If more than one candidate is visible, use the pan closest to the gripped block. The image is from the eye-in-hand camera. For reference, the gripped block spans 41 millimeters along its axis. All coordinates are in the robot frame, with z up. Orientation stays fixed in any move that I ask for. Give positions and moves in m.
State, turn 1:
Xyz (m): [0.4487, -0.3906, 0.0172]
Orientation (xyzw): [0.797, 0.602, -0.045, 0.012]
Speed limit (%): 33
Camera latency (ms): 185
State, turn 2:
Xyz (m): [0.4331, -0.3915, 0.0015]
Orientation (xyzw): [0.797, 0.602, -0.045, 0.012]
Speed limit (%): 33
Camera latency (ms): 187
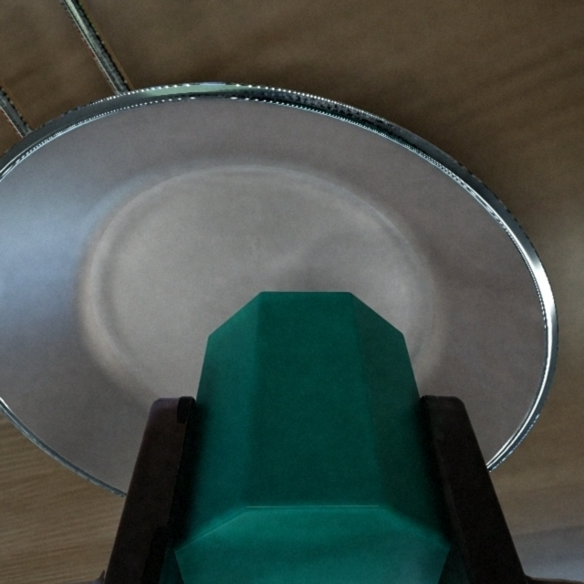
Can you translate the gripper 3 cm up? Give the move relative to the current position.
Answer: [0.0000, 0.0000, 0.0300]
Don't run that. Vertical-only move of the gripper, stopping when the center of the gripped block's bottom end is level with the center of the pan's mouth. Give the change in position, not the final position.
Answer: [0.0000, 0.0000, -0.0066]
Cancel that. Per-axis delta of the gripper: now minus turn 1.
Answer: [-0.0156, -0.0009, -0.0157]
